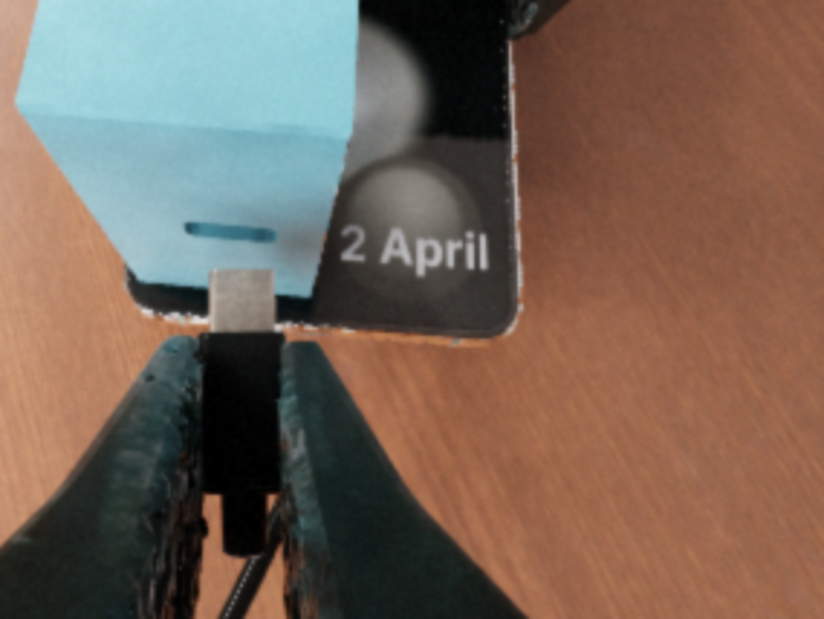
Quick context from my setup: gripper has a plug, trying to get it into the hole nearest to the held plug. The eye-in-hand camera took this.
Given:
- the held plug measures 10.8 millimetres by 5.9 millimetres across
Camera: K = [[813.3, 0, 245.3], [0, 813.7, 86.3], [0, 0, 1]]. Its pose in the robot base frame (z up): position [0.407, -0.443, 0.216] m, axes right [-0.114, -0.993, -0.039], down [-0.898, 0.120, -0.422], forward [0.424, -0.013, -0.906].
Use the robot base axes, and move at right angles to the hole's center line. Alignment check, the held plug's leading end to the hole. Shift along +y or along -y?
+y
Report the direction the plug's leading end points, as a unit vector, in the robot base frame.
[0.99, -0.10, 0.12]
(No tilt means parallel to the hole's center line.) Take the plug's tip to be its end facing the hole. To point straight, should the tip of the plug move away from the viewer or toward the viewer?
away
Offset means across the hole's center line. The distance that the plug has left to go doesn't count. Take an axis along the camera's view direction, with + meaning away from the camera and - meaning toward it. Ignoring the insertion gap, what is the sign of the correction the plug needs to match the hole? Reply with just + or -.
+
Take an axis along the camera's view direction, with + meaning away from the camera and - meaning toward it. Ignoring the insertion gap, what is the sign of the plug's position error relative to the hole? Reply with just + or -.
-
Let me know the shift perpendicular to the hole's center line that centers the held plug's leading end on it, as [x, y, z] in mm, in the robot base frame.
[0.5, 2.2, -5.2]
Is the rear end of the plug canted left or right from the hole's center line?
Right
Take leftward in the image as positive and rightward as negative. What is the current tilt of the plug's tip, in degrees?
7°
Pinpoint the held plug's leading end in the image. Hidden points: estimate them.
(241, 269)
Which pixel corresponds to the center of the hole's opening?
(230, 232)
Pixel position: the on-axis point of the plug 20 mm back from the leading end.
(243, 443)
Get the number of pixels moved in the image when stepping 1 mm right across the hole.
7.4
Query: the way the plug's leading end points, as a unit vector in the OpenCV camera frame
[-0.01, -0.95, 0.31]
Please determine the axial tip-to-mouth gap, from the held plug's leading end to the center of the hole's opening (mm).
5.9
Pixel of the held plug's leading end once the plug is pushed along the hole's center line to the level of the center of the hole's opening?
(246, 223)
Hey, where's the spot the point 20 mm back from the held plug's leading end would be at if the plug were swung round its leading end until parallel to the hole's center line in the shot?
(223, 443)
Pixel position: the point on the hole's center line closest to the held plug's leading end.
(225, 276)
